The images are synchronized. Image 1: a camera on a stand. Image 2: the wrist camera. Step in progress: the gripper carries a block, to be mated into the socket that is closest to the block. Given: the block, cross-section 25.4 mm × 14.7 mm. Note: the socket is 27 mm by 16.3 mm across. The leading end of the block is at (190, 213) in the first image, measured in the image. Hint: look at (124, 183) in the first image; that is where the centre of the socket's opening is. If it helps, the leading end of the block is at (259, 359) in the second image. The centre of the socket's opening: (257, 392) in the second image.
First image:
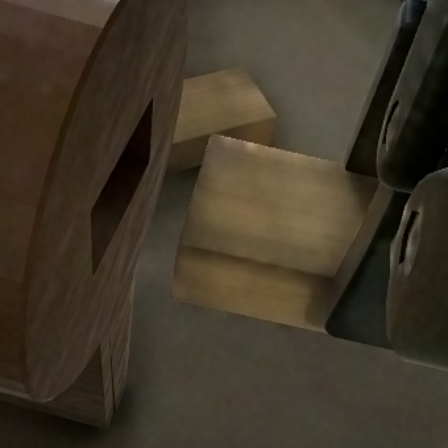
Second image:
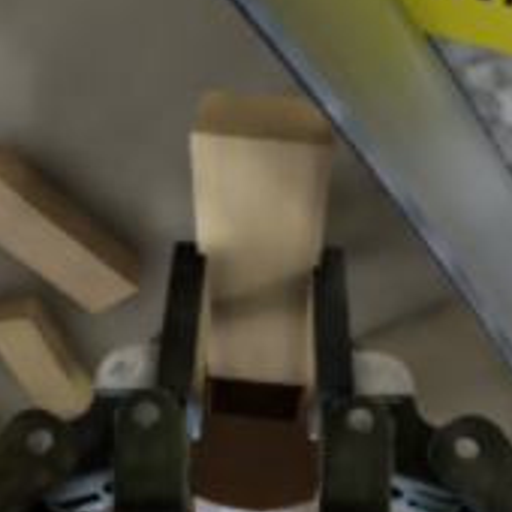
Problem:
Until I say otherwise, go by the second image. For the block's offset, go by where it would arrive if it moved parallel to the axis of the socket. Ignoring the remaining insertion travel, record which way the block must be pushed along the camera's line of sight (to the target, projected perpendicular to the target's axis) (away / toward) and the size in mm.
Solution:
Toward, 3 mm
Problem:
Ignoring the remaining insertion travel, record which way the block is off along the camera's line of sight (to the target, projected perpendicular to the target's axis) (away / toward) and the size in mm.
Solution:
Away, 3 mm
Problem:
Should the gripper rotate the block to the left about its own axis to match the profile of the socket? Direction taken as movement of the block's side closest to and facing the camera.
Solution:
no
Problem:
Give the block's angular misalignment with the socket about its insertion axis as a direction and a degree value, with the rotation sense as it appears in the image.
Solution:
clockwise 2 deg
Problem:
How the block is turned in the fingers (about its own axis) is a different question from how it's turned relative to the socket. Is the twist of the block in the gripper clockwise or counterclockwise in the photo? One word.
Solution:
clockwise
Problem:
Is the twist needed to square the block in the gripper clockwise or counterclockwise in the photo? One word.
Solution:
counterclockwise
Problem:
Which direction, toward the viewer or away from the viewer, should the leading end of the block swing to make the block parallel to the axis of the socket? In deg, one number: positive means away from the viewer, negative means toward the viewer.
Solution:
1
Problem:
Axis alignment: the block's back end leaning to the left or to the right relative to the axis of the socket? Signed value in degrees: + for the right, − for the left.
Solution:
-4
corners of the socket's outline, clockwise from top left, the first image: (153, 95), (149, 162), (92, 278), (90, 211)
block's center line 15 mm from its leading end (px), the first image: (278, 233)
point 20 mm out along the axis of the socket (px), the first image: (243, 216)
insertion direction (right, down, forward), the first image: [-0.96, -0.27, 0.00]
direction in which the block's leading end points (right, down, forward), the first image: [-0.97, -0.23, -0.06]
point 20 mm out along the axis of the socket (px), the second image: (263, 350)
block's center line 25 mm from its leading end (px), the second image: (260, 297)
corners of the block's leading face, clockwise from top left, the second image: (216, 332), (309, 341), (305, 387), (208, 377)
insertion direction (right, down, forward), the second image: [-0.16, 0.56, 0.81]
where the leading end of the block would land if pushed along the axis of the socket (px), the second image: (256, 382)
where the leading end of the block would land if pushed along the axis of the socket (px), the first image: (124, 194)
